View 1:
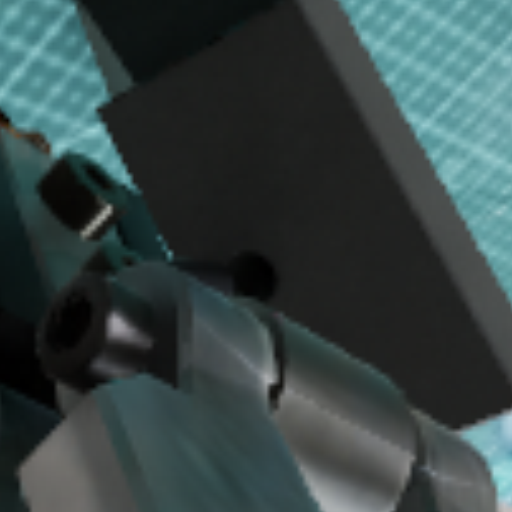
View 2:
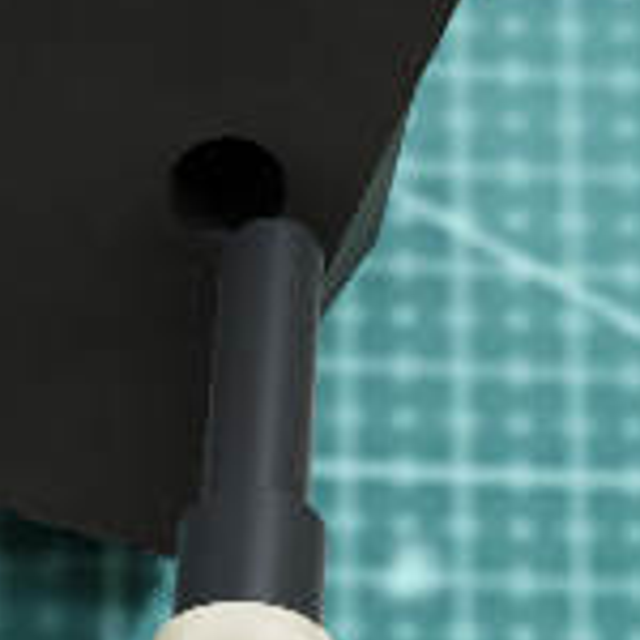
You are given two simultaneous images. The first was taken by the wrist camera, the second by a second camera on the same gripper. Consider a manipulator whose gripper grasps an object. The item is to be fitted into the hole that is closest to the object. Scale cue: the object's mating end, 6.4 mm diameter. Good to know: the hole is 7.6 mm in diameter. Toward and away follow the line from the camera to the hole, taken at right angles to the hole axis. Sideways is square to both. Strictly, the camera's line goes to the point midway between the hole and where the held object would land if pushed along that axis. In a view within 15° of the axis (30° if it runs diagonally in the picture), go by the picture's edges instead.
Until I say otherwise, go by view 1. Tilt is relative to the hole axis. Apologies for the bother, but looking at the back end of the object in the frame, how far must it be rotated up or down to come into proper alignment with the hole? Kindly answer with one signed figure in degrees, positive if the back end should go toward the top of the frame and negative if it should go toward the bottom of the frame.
-13.4°

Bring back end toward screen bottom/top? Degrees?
Toward screen bottom, 13.4°

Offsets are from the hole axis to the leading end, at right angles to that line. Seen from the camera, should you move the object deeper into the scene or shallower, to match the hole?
Shallower
